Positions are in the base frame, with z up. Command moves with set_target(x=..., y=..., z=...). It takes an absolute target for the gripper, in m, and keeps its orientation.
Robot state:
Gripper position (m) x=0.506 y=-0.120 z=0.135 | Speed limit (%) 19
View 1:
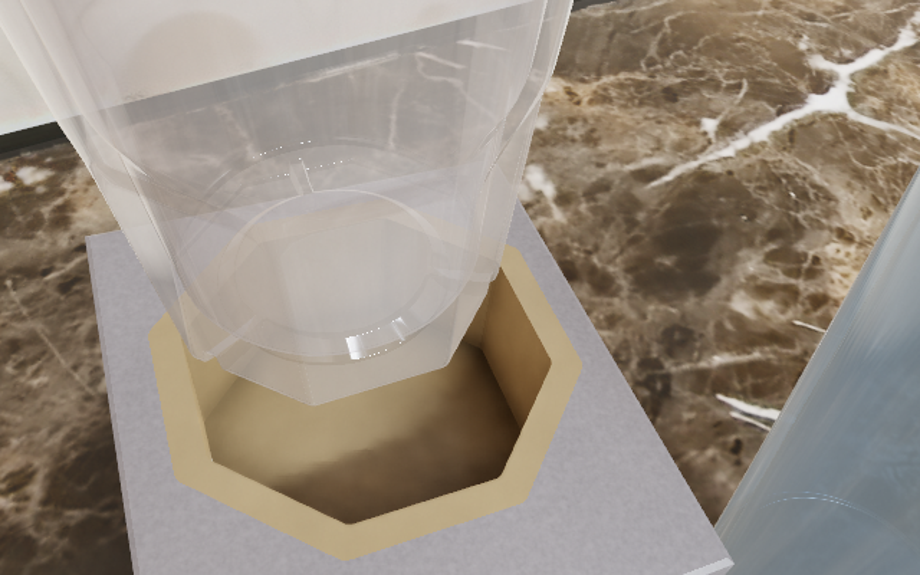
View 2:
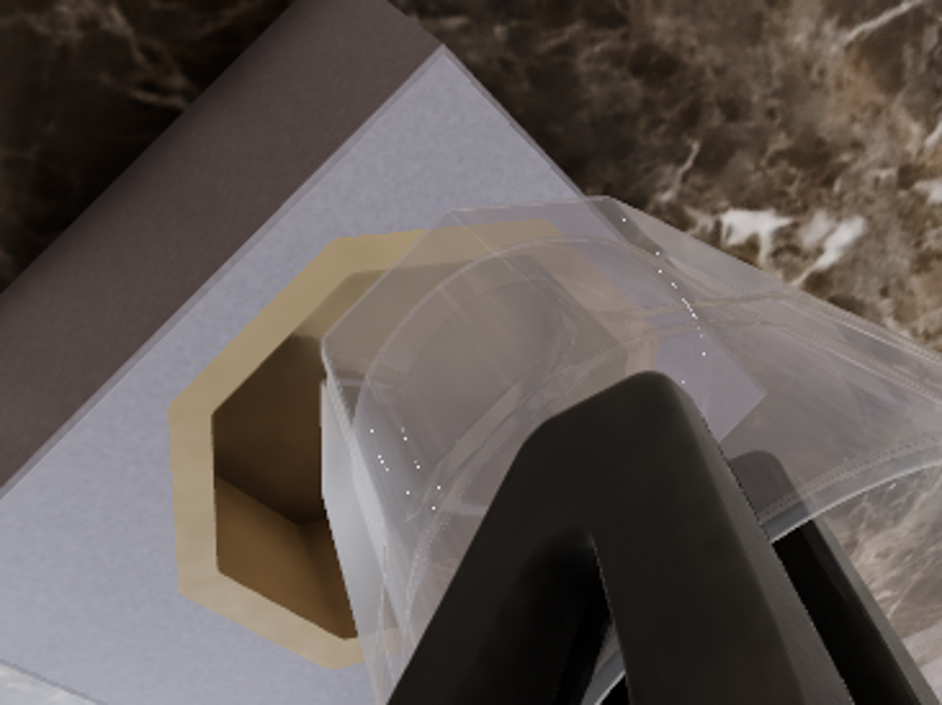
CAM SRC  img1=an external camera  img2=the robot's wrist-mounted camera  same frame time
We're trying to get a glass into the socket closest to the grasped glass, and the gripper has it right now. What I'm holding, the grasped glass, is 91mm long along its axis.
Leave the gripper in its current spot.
set_target(x=0.506, y=-0.120, z=0.135)
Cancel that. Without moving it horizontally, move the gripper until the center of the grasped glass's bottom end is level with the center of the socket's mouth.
set_target(x=0.506, y=-0.120, z=0.130)
